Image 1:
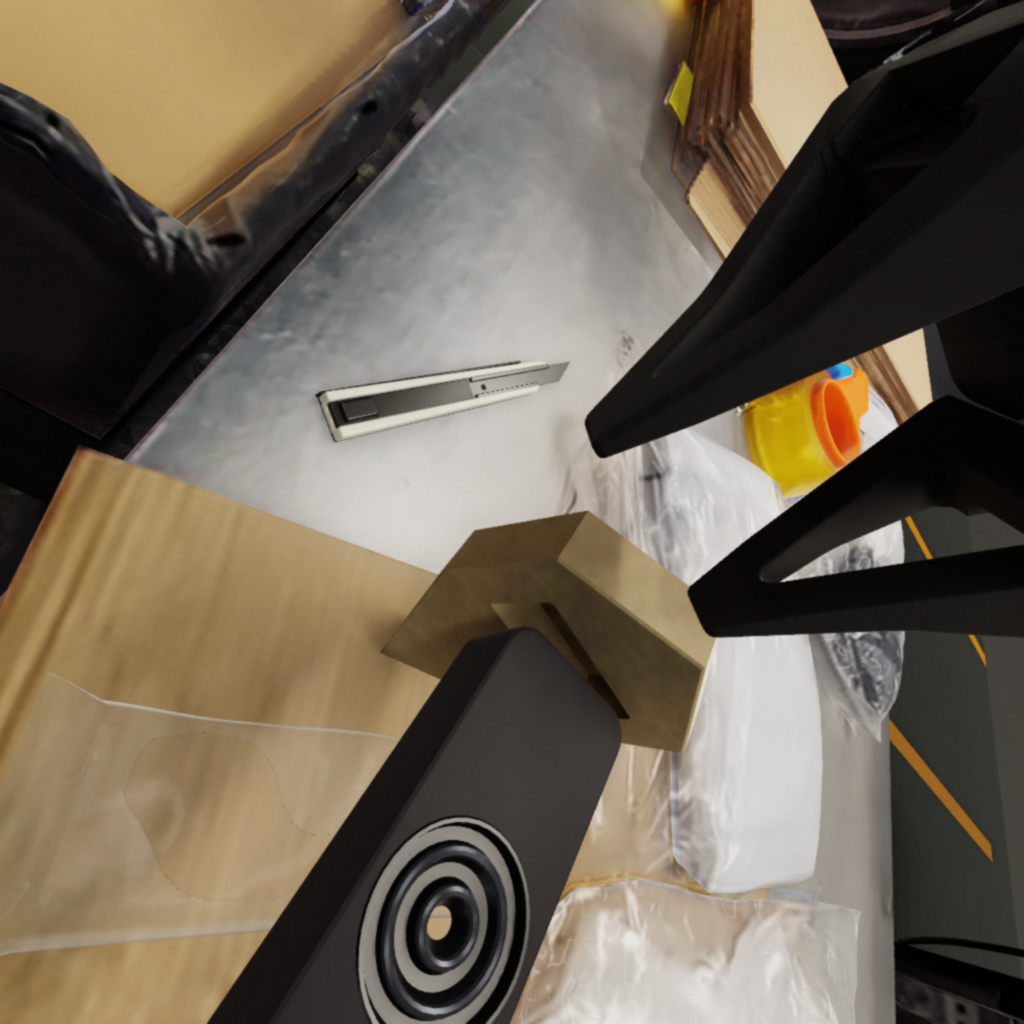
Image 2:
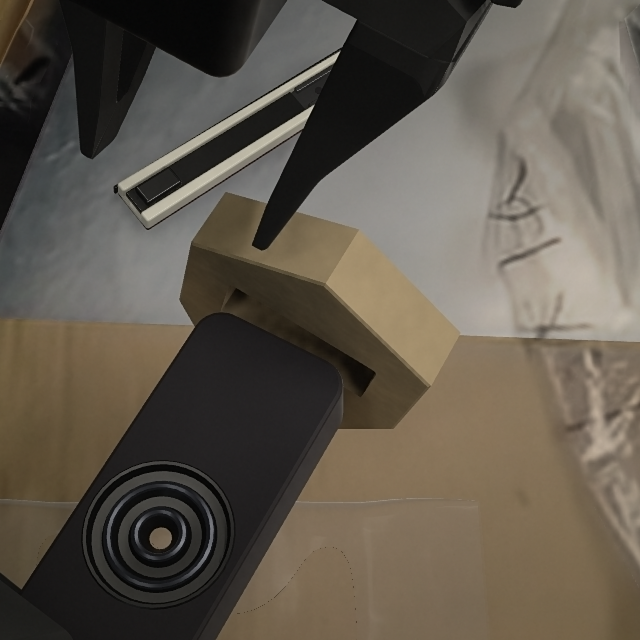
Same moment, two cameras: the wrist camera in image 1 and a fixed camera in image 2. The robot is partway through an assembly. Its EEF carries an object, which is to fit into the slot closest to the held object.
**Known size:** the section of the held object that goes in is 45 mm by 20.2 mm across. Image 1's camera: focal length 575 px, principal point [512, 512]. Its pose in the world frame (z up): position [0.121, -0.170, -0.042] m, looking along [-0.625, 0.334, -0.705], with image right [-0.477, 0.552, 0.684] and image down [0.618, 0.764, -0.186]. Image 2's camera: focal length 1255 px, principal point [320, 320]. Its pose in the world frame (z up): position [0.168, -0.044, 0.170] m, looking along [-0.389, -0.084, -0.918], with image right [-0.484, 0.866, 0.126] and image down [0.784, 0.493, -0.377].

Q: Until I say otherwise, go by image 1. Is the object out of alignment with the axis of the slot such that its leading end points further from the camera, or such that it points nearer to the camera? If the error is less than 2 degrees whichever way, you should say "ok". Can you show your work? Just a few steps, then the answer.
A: Leading end at [555, 672]
50 mm back along its center line: [459, 856]
If it were straight, that would be at [456, 854]
The difference has a component of 0.8 px nearer to the camera
At about 0.95 px/mm, that's 0.8 / 0.95 = 0.8 mm
Its back end leans asin(0.8 / 50) = 1° that way, so its leading end points further from the camera
Final answer: ok

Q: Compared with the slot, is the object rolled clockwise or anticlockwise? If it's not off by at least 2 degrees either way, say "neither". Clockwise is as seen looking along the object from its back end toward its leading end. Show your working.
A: Across its leading end, its midline runs from [510, 626] to [597, 717]
Matched to the slot, that would run from [520, 624] to [586, 716]
So it's rolled about 12° anticlockwise
Final answer: anticlockwise

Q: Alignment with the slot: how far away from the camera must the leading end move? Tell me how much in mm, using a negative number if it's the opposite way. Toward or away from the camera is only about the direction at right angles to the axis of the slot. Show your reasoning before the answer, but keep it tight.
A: Image 1: leading end at [555, 672], slot at [561, 662]
Image 2: leading end at [282, 351], slot at [296, 341]
Let g be the gap along the axis, d the offset away from image 1's camera, and s the offset to the right in image 1
s ≈ -0.3 mm
In image 1 it looks 3.2 mm out along the axis: 0.87 g + 0.49 d = 3.2
In image 2 it looks -1.9 mm across the axis (right is positive): 0.71 d + 0.7 s = -1.9
Solving: g = 5.0 mm, d = -2.4 mm
Final answer: 2.4

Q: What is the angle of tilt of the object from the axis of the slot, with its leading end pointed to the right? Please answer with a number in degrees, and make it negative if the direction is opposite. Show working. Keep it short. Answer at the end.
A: Leading end at [555, 672]
50 mm back along its center line: [459, 856]
If it were straight, that would be at [456, 854]
The difference has a component of 3.7 px to the right
At about 4.72 px/mm, that's 3.7 / 4.72 = 0.8 mm
Its back end leans asin(0.8 / 50) = 1° that way, so its leading end points to the left
Final answer: -1

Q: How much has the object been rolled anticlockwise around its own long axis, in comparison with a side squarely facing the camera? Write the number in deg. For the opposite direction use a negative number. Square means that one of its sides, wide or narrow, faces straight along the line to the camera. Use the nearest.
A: -32

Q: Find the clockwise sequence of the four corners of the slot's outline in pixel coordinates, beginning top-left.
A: [490, 603], [551, 601], [632, 720], [569, 712]

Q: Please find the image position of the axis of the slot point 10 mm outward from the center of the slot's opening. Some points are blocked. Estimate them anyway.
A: [546, 691]

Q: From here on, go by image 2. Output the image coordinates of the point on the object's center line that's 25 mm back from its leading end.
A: [236, 424]

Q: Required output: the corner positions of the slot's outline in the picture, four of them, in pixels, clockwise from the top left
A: [228, 283], [378, 373], [360, 397], [219, 312]

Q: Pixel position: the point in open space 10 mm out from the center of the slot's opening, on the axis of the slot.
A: [278, 370]

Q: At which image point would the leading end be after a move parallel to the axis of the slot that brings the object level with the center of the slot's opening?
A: [291, 336]

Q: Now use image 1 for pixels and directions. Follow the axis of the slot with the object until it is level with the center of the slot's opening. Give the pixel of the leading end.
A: [562, 658]
